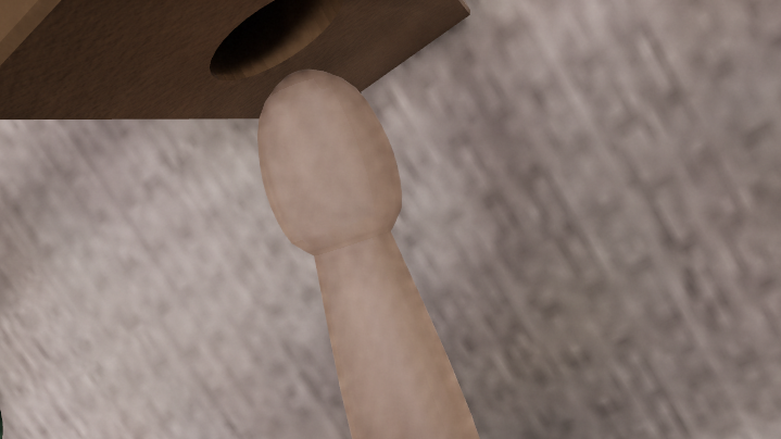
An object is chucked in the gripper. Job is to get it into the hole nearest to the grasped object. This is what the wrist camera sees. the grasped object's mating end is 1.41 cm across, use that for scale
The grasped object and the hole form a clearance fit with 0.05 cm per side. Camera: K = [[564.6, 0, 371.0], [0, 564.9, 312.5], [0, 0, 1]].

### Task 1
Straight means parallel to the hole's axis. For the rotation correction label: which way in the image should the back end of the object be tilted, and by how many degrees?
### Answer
Right, 12°
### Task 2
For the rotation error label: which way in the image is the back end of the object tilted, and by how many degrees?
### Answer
Left, 12°
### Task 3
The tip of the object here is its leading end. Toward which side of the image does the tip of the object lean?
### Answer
Right
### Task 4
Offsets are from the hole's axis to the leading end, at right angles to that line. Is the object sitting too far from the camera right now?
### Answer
Yes
